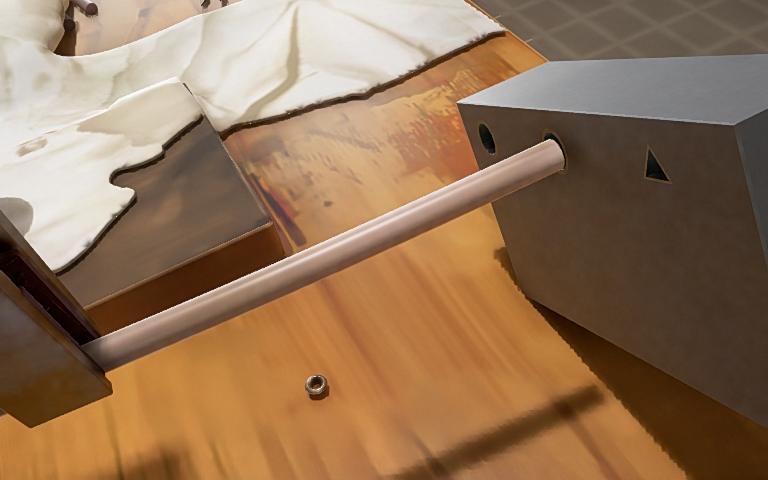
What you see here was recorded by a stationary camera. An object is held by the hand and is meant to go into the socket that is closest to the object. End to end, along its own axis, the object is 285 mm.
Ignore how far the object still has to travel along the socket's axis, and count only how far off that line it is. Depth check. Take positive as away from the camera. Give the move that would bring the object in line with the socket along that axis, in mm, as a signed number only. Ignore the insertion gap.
+9

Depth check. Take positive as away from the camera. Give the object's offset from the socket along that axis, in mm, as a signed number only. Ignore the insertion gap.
-9

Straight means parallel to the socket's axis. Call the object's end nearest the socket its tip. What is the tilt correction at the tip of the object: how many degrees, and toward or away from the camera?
3° away from the camera

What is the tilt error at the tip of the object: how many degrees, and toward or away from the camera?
3° toward the camera
